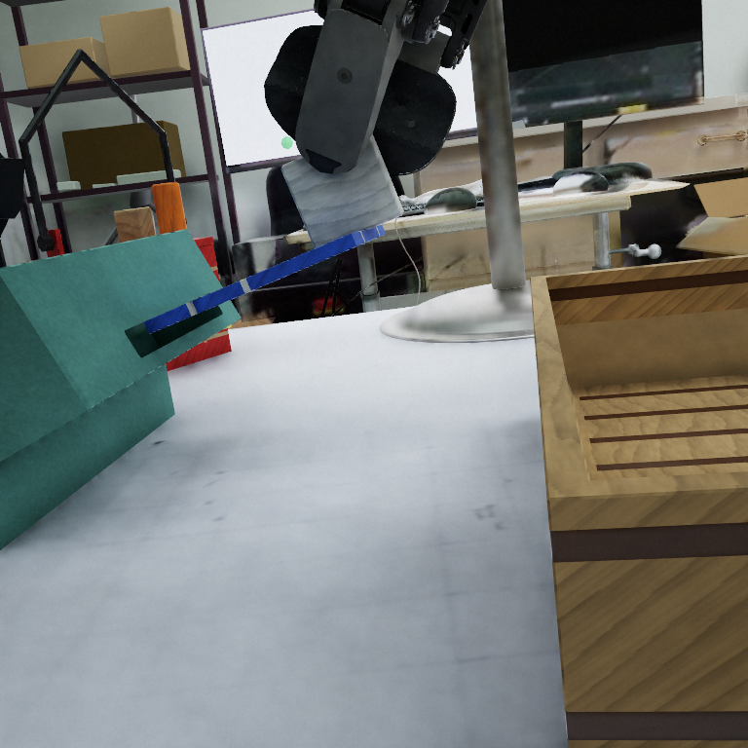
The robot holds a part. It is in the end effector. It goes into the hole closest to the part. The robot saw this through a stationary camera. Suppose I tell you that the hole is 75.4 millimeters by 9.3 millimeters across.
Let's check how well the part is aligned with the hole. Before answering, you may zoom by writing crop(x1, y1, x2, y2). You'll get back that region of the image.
crop(40, 100, 470, 530)
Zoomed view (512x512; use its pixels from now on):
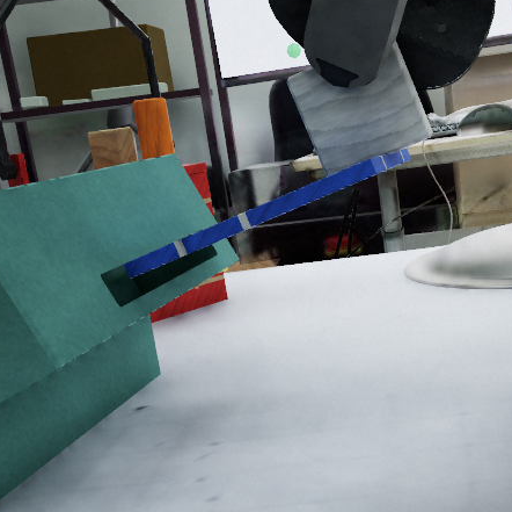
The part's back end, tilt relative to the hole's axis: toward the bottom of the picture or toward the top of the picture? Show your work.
Leading end at (172, 253)
50 mm back along its center line: (333, 184)
If it were straight, that would be at (321, 163)
The difference has a component of 24.4 px toward the bottom of the picture
At about 3.78 px/mm, that's 24.4 / 3.78 = 6.5 mm
Its back end leans asin(6.5 / 50) = 7° that way, so its leading end points toward the top of the picture
Answer: down
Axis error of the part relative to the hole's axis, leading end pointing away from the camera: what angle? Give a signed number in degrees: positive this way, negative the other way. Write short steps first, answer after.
If it were straight, the part would be seen about 67° from end-on
It's seen about 68° from end-on
Its back end leans 68 - 67 = 1° further from the camera, so its leading end points nearer to the camera
Answer: -1
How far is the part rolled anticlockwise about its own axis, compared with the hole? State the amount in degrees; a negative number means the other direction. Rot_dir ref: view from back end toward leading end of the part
-1
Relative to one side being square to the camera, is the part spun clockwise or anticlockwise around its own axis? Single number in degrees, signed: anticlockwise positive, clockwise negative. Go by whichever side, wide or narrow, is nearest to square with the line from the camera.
0
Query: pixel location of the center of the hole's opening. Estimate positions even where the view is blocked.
(166, 263)
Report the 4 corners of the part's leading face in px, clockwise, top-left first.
(121, 264), (207, 232), (212, 243), (128, 279)
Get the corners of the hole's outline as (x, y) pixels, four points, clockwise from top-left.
(99, 275), (202, 229), (218, 254), (120, 307)
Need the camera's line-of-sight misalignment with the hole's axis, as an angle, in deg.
66°
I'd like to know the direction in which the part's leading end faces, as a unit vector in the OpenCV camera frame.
[-0.91, 0.35, 0.20]
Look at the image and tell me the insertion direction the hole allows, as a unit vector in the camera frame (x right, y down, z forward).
[-0.85, 0.46, 0.25]
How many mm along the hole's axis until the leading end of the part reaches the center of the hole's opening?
3.5 mm
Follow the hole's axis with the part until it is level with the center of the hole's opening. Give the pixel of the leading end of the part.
(162, 258)
